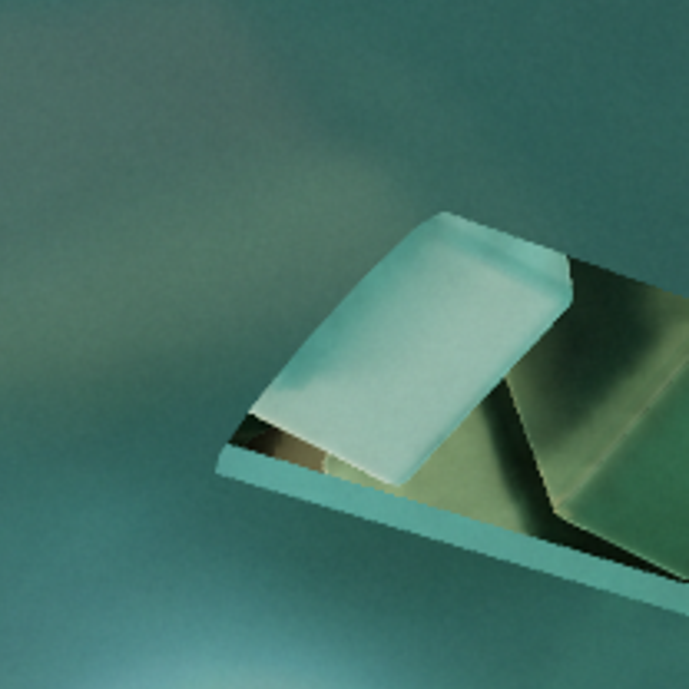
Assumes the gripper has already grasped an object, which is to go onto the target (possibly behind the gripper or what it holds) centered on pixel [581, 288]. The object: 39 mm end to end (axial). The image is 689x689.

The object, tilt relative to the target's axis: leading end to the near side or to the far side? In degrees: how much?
Near side, 3°
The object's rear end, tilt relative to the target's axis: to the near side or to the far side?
Far side
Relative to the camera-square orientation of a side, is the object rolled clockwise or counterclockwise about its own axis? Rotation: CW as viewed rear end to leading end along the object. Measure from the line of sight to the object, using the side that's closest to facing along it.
Clockwise
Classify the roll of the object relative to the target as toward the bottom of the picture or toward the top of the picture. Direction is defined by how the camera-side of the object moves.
Down
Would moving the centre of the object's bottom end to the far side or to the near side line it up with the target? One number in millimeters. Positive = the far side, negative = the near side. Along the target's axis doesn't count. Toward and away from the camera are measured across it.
-3.0
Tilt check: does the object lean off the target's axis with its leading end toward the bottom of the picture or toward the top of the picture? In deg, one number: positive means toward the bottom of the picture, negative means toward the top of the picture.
1
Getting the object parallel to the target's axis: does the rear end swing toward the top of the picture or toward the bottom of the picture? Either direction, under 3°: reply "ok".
ok
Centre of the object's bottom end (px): (474, 265)
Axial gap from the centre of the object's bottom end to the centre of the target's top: 6.7 mm
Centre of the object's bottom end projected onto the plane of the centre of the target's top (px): (551, 304)
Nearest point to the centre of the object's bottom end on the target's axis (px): (502, 249)
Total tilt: 3°
